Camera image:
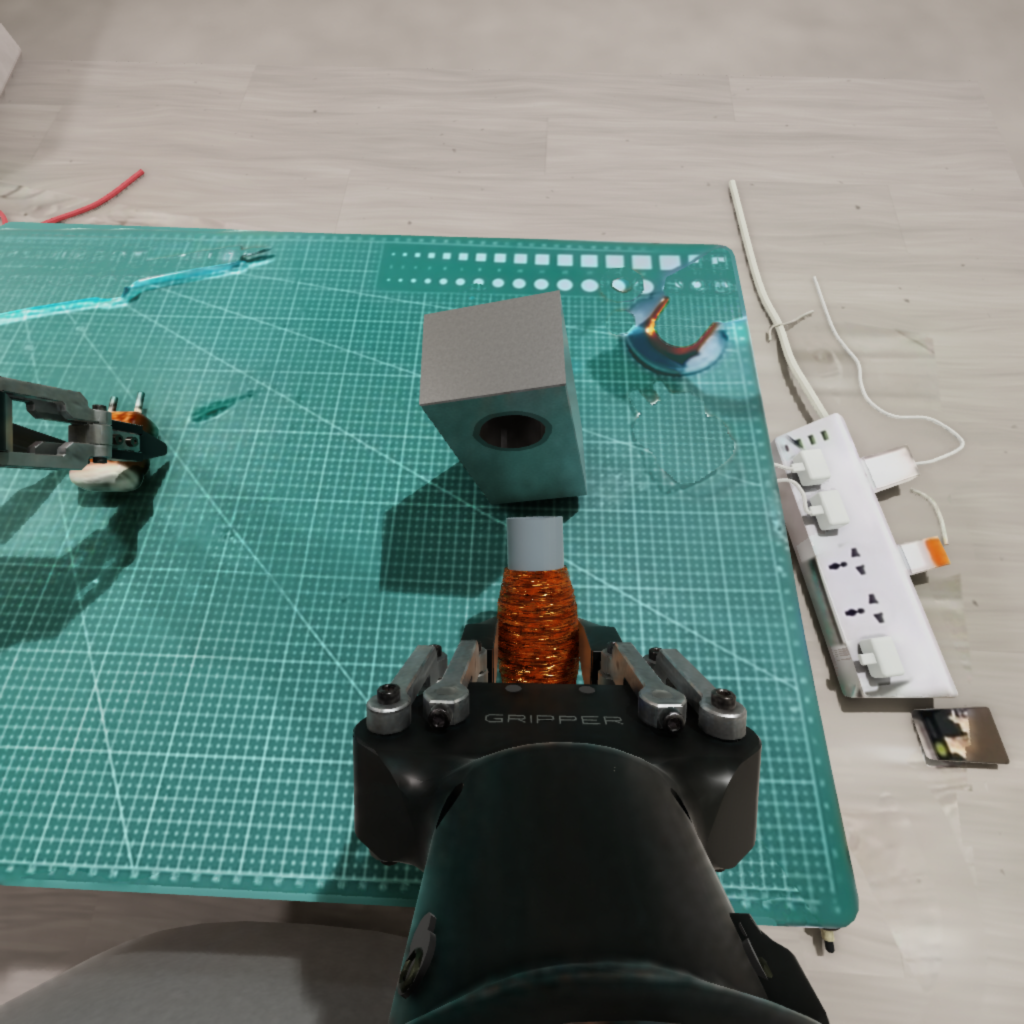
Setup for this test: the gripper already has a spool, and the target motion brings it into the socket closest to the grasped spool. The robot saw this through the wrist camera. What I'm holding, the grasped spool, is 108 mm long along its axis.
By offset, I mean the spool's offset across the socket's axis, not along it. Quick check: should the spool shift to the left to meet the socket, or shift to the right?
It should shift to the left.

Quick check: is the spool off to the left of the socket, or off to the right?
It's off to the right.

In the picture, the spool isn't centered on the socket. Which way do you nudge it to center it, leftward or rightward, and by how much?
Leftward, 8.6 mm

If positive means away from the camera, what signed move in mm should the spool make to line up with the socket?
-9.6 mm

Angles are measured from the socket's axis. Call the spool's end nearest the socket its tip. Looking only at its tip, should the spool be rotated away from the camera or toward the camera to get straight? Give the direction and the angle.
Away from the camera, 21°

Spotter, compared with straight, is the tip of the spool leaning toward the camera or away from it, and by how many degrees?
Toward the camera, 21°
